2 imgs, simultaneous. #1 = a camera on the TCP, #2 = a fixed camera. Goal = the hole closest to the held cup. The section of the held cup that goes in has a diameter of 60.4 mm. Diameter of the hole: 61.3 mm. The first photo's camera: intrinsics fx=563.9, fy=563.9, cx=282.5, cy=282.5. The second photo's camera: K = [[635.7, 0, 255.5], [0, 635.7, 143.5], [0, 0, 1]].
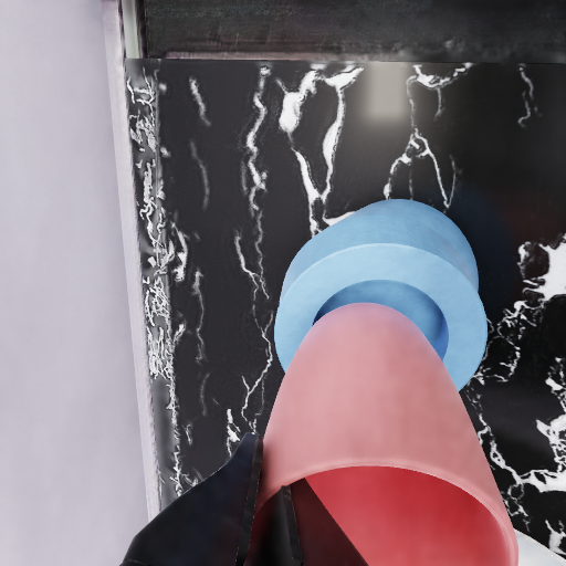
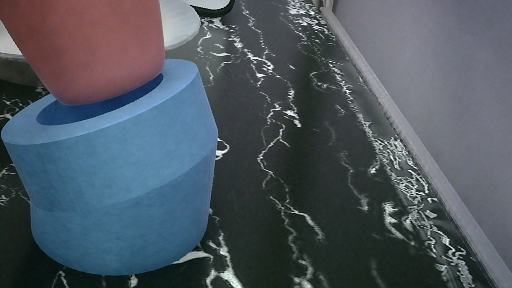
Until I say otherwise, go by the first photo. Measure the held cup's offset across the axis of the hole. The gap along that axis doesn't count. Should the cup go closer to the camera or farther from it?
Closer
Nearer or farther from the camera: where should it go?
nearer
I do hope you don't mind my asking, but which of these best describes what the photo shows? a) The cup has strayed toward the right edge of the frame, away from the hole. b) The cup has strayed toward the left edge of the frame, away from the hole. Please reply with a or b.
b
